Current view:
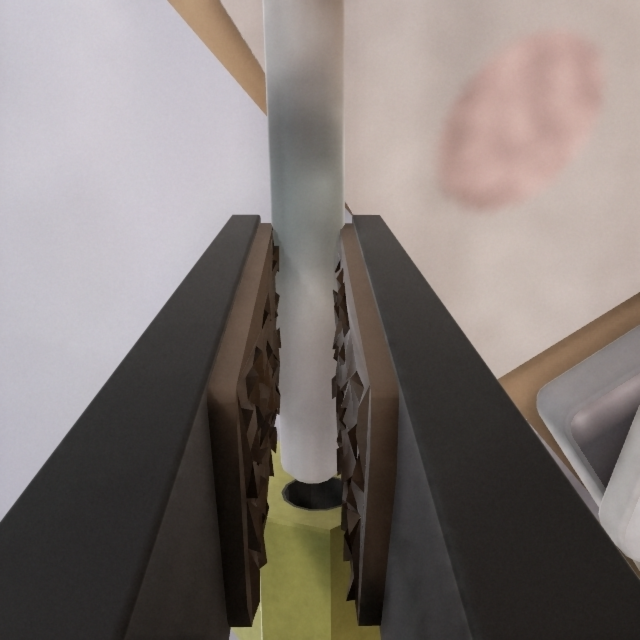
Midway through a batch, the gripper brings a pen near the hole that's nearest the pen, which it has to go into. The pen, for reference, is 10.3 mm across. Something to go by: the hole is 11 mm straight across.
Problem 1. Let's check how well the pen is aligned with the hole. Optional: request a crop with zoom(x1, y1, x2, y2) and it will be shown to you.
zoom(150, 270, 470, 590)
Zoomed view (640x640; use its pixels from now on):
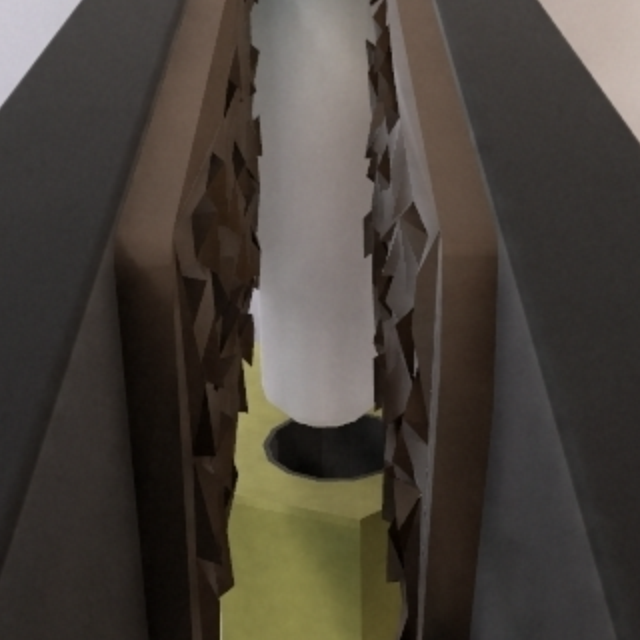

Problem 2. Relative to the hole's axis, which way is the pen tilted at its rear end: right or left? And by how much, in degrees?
0°

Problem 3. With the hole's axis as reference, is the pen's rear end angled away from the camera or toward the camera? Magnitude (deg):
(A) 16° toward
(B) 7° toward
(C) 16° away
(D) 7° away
B

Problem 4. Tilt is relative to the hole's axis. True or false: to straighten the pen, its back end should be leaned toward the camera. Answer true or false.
false
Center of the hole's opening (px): x=336, y=443
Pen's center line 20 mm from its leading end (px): x=321, y=172
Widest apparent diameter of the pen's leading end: 115 px
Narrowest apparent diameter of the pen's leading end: 64 px

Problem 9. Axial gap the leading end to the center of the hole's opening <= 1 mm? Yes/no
No
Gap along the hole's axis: 0.3 cm
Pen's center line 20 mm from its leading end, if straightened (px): x=322, y=163
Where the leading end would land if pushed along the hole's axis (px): x=326, y=444
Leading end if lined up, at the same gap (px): x=335, y=403
